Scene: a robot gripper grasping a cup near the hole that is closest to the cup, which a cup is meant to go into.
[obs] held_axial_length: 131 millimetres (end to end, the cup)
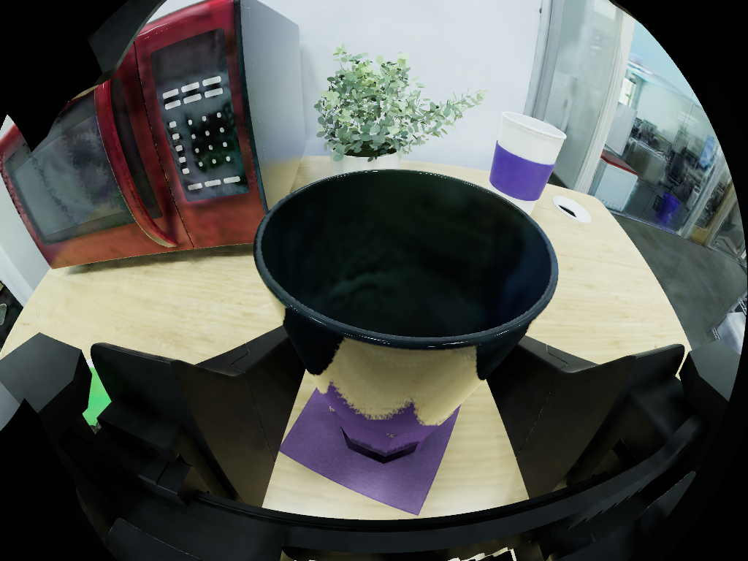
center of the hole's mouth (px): [385, 416]

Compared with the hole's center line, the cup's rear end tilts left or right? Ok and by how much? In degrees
0.5 deg left

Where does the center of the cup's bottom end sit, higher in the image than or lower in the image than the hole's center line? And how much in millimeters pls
0.0 mm

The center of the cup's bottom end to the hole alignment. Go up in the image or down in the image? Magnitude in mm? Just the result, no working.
0.0 mm
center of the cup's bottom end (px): [385, 415]
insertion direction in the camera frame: [-0.03, 0.67, 0.74]
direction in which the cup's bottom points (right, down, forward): [-0.02, 0.74, 0.67]
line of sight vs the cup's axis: 20.6 deg

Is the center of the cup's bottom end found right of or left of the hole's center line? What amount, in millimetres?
0.2 mm right

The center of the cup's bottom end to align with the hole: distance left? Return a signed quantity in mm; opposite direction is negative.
0.2

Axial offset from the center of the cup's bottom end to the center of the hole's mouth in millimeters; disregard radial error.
Hard to tell from nearly end-on: about 0 to 12 mm. A side view would help.
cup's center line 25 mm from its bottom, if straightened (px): [388, 403]
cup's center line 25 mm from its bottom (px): [388, 399]
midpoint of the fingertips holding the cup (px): [390, 331]
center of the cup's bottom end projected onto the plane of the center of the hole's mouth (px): [385, 416]

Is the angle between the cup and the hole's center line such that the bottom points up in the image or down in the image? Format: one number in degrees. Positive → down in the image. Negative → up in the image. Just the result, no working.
5.9

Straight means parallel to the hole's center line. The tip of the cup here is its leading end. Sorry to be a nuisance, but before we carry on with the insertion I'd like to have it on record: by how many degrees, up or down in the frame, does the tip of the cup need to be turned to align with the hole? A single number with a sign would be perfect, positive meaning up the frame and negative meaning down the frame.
+5.9°
